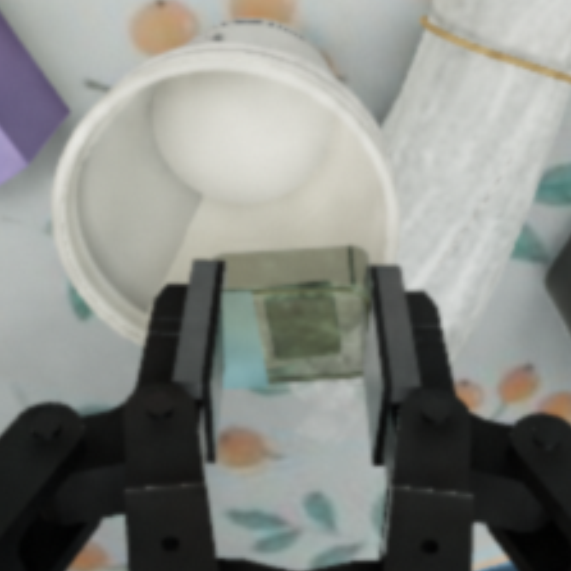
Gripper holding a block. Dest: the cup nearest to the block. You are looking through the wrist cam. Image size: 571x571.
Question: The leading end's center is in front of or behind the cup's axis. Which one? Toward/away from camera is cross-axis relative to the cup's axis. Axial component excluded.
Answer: Behind
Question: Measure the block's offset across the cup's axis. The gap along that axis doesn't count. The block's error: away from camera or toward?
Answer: Away from the camera.
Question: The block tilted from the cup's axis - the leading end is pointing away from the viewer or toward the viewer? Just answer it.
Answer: Toward
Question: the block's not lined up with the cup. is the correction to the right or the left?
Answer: to the left
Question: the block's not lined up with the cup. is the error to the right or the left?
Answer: to the right
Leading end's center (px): (294, 295)
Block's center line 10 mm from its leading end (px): (293, 325)
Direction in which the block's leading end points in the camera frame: [-0.05, -0.49, 0.87]
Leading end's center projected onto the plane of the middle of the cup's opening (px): (294, 285)
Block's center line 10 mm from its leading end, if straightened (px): (294, 318)
